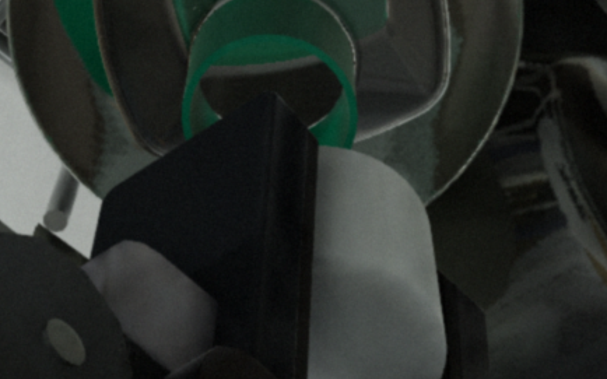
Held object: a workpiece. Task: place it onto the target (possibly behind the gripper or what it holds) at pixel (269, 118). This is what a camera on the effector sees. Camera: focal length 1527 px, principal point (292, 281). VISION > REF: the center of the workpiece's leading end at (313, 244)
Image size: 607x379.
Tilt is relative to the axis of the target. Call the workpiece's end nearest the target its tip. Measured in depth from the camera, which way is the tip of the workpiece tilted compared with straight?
Toward the camera
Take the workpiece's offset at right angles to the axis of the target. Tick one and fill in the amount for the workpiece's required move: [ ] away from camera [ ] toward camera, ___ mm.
Toward camera, 2 mm
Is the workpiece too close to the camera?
No.
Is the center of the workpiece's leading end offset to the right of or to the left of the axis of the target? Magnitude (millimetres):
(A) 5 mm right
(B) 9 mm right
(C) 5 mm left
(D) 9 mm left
A
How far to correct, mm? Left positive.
5 mm
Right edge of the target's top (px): (358, 118)
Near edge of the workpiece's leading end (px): (314, 144)
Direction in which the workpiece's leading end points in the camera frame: [-0.02, -0.61, 0.79]
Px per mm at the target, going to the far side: 8.1
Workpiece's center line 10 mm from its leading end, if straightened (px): (314, 293)
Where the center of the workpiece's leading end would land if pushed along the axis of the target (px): (310, 132)
